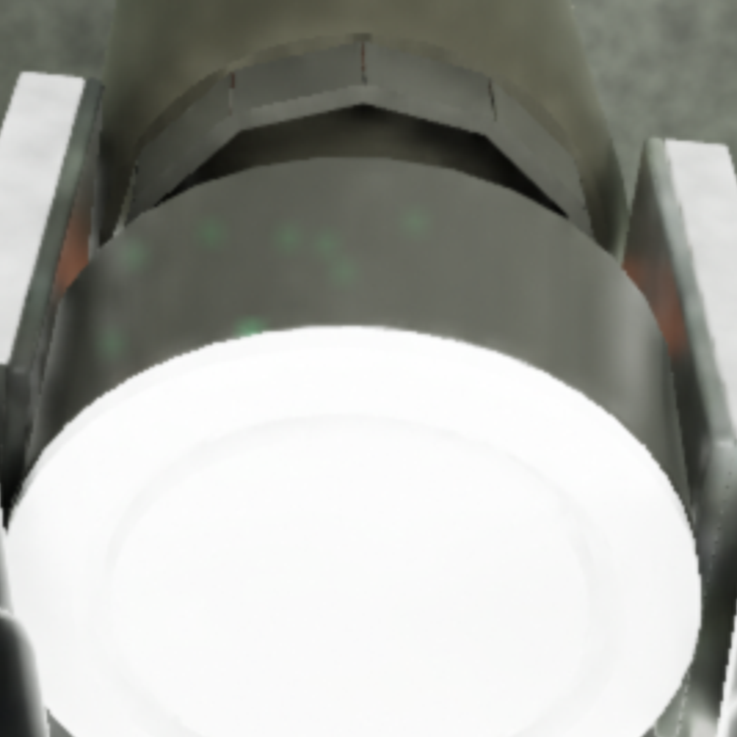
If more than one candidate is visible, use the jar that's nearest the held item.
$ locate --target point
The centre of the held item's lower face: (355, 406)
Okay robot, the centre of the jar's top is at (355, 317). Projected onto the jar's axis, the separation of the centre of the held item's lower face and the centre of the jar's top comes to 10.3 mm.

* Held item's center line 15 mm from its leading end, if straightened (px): (362, 554)
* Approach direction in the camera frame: [-0.02, -0.31, 0.95]
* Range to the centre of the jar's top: 15.8 cm
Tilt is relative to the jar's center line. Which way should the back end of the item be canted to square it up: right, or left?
It should be canted right.
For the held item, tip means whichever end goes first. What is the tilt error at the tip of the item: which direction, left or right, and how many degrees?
Right, 3°
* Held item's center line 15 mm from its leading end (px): (349, 590)
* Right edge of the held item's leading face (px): (675, 404)
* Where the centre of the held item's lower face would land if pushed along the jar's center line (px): (351, 320)
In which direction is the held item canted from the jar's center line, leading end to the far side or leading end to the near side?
Near side
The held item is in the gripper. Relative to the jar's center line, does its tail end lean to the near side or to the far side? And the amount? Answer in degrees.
Far side, 11°
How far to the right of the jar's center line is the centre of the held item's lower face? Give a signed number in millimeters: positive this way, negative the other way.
-0.3
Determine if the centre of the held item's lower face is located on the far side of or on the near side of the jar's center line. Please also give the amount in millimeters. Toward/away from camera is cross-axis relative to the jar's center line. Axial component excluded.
Far side, 0.2 mm
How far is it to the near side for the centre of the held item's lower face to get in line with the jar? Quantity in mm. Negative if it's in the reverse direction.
+0.2
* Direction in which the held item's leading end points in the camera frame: [0.03, -0.48, 0.87]
